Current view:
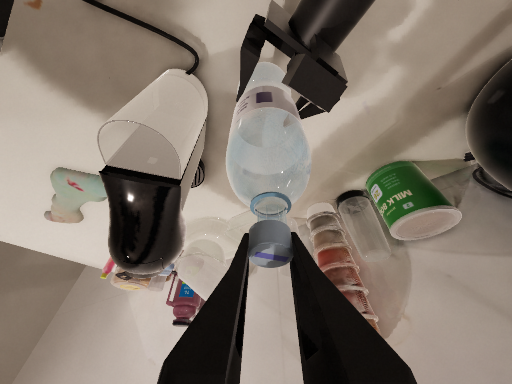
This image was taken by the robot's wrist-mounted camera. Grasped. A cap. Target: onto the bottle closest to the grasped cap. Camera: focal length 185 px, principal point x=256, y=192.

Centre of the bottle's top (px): x=271, y=227
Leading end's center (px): x=269, y=233
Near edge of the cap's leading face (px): x=268, y=219
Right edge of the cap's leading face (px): x=291, y=233
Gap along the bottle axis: 8.4 mm
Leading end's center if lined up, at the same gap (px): x=272, y=237
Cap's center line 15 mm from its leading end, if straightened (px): x=270, y=255
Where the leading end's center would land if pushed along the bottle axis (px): x=269, y=223

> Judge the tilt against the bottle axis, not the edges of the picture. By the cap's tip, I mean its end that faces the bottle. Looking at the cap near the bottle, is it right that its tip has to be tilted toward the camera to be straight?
Yes

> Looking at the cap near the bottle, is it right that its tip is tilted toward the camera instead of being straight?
No

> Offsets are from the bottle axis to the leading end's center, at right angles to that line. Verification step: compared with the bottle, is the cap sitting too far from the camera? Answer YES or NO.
NO

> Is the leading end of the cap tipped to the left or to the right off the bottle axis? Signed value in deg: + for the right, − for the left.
0
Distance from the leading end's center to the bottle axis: 5.9 mm
